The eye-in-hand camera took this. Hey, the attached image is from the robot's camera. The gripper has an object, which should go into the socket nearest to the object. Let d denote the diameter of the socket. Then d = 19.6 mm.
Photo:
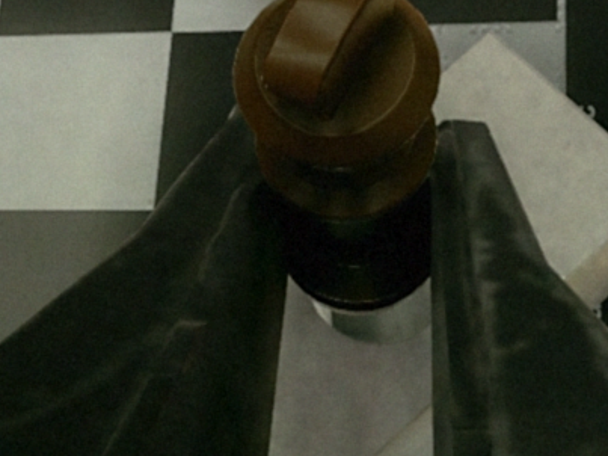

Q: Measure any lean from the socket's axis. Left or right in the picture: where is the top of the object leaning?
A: Right
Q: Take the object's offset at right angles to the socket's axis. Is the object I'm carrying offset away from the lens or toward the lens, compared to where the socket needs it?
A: It's offset toward the lens.
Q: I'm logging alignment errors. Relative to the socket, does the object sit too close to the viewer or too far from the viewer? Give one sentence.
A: It sits too close to the viewer.
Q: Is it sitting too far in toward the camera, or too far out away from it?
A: Too far in toward the camera
